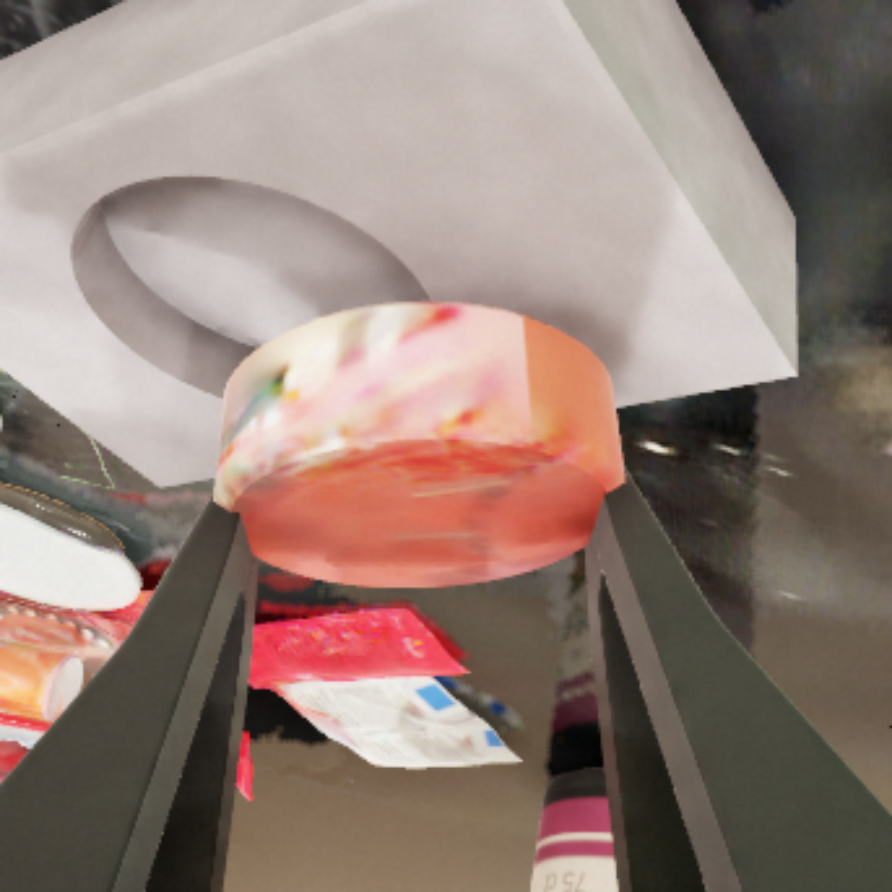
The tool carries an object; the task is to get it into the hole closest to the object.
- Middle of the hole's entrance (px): [256, 310]
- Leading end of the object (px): [420, 396]
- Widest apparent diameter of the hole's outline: 386 px
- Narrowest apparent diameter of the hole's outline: 214 px
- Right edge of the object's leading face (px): [596, 411]
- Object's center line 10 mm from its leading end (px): [421, 464]
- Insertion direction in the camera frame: [0.17, -0.72, 0.67]
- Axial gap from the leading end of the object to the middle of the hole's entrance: 9.3 mm
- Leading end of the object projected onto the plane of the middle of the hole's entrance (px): [434, 341]

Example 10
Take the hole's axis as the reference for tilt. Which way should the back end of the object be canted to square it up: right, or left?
It should be canted left.

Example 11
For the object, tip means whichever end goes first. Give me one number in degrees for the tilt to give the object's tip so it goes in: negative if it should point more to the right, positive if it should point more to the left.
-14°

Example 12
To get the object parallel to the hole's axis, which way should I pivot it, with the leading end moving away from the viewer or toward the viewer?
Away

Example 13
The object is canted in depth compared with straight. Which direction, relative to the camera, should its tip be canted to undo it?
Away from the camera
